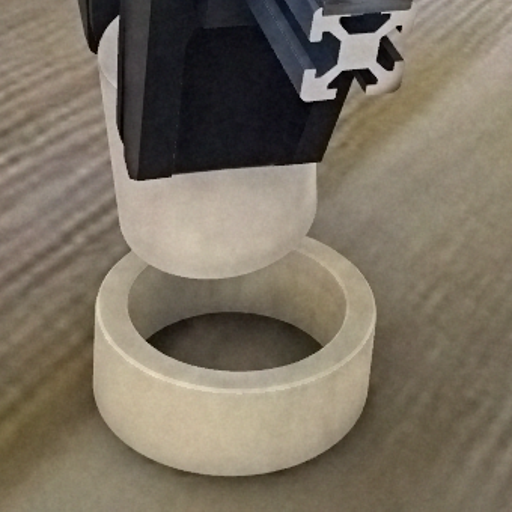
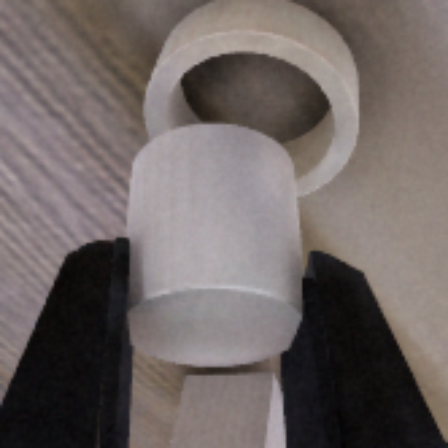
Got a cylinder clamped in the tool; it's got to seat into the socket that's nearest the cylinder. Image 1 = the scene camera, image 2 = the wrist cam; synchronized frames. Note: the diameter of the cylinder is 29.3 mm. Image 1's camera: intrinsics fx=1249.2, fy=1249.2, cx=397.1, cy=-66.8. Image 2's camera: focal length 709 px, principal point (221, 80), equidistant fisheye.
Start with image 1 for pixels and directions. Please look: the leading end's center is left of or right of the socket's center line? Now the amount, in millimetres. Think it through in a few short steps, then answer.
Leading end at (219, 206), socket at (238, 297)
Gap along the axis ≈ 13.2 mm
Pushed straight in, it lands at (214, 281)
Its miss has a component of 25.3 px left
Scale that way ≈ 6.64 px/mm
Offset = 25.3 / 6.64 = 3.8 mm
Answer: 3.8 mm left

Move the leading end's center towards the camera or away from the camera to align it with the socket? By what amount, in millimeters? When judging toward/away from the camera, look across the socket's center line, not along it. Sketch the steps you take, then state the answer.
Image 1: leading end at (219, 206), socket at (238, 297)
Image 2: leading end at (213, 176), socket at (249, 126)
Let g be the gap along the axis, d the offset away from image 1's camera, and s the offset to the right in image 1
s ≈ -3.8 mm
In image 1 it looks 12.9 mm out along the axis: 0.81 g + 0.58 d + 0.01 s = 12.9
In image 2 it looks -4.7 mm across the axis (right is positive): -0.96 d + 0.28 s = -4.7
Solving: g = 13.3 mm, d = 3.8 mm
Answer: 3.8 mm towards

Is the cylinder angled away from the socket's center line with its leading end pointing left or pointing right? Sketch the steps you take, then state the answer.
Leading end at (219, 206)
10 mm back along its center line: (215, 155)
If it were straight, that would be at (223, 147)
The difference has a component of 7.3 px left
At about 6.9 px/mm, that's 7.3 / 6.9 = 1.1 mm
Its back end leans asin(1.1 / 10) = 6° that way, so its leading end points right
Answer: right

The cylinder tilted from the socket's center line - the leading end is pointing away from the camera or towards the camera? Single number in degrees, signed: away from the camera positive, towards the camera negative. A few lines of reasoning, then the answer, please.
If it were straight, the cylinder would be seen about 58° from end-on
It's seen about 47° from end-on
Its back end leans 58 - 47 = 11° towards the camera, so its leading end points away from the camera
Answer: +11
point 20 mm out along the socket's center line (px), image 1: (247, 180)
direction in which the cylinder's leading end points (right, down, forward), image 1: [-0.01, 0.85, 0.52]
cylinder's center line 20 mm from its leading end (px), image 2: (213, 273)
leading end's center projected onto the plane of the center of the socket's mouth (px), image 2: (223, 132)

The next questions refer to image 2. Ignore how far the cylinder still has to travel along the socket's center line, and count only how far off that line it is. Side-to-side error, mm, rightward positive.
-4.6 mm

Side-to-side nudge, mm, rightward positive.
4.6 mm
